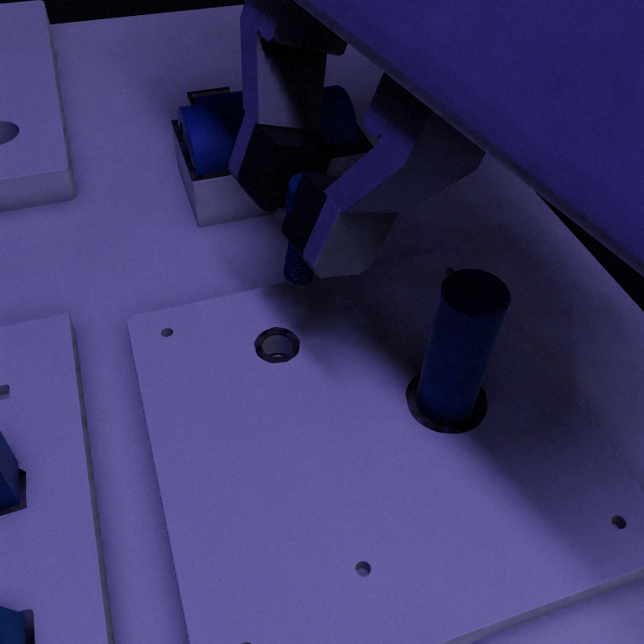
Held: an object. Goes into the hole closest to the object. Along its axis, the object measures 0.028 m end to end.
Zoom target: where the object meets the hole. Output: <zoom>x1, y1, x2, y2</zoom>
<zoom>220, 240, 380, 400</zoom>
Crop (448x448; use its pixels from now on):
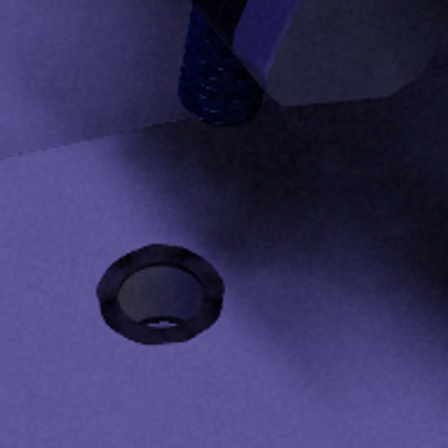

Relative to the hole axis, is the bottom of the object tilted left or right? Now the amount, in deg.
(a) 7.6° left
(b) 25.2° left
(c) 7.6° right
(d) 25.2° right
a

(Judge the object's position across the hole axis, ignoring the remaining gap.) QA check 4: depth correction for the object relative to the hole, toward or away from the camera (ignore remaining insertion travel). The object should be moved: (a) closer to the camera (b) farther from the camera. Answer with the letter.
a

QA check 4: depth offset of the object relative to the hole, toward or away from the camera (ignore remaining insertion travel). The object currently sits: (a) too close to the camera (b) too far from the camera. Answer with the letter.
b

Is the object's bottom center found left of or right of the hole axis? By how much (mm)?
Right, 6 mm

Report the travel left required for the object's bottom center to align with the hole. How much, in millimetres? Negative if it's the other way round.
6

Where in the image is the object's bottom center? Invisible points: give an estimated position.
(219, 100)

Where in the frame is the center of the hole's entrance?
(161, 293)

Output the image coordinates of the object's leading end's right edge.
(261, 104)

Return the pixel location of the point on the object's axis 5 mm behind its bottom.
(226, 60)

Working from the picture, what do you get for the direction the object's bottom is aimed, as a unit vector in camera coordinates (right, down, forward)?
[-0.17, 0.69, 0.70]

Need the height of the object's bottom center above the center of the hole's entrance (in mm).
24 mm

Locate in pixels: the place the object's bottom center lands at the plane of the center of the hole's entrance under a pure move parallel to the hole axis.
(217, 268)

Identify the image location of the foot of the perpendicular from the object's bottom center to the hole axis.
(157, 126)

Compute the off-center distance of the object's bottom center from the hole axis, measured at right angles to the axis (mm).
7 mm
